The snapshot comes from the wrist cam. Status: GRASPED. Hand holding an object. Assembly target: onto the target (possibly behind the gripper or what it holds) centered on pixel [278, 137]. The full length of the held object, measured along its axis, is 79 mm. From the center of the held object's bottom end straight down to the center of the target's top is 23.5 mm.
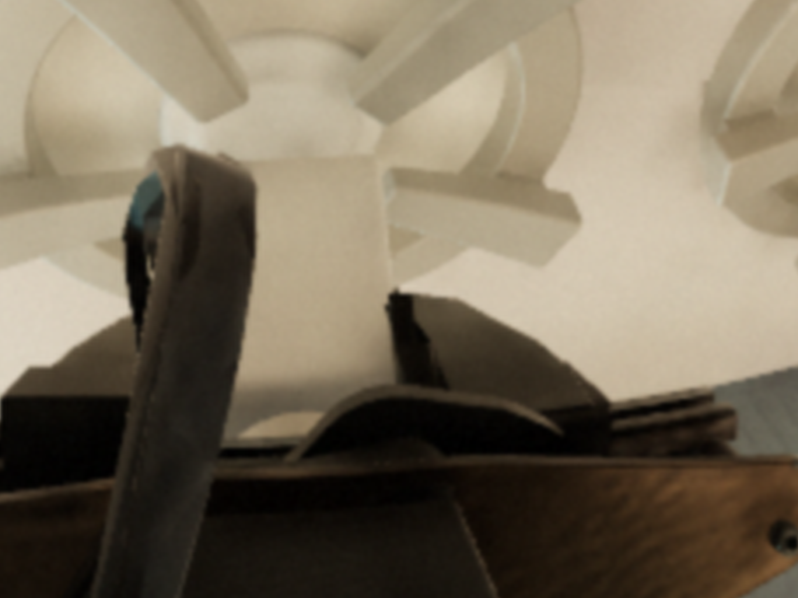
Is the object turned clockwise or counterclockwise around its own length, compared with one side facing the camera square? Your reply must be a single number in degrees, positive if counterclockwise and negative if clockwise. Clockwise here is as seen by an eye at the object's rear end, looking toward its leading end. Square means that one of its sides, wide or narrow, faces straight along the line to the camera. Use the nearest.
-2
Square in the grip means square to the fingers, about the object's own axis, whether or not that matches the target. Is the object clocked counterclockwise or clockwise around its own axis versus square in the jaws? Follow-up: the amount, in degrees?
2° clockwise
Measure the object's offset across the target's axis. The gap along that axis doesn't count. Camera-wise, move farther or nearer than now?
Nearer
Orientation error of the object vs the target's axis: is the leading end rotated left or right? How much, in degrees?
2° right
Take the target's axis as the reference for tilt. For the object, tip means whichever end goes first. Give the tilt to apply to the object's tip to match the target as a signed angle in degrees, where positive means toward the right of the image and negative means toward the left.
-2°
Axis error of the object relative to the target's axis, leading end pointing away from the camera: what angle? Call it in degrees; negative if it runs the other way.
22
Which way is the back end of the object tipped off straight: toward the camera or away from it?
The back end is tipped toward the camera.
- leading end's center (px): (284, 241)
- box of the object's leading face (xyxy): [182, 152, 379, 321]
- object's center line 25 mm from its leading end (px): (290, 317)
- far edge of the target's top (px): (286, 192)
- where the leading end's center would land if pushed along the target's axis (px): (271, 152)
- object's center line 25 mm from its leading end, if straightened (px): (301, 353)
